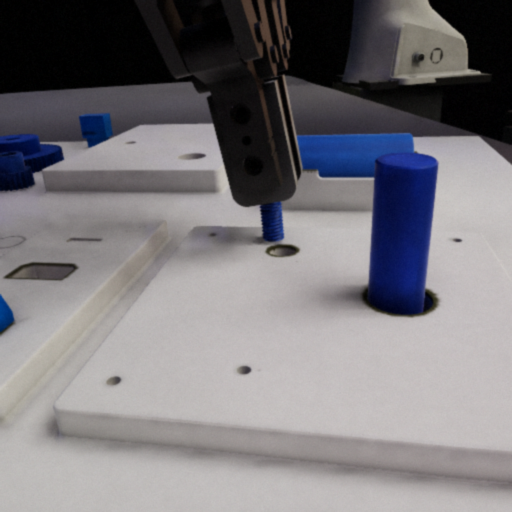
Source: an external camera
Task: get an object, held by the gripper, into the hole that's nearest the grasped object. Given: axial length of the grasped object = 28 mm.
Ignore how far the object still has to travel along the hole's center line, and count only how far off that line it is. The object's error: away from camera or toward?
Away from the camera.
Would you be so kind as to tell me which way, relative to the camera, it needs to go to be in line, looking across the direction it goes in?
Toward the camera
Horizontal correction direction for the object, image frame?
right
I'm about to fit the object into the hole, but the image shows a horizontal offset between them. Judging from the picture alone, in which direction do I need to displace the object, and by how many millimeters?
Right, 3.1 mm.
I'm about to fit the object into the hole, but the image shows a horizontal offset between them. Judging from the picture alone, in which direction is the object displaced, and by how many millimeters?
Left, 3.1 mm.
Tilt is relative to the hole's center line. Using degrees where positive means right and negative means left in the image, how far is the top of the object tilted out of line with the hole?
-3.6°
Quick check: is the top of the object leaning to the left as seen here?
Yes.
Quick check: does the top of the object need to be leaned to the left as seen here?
No.
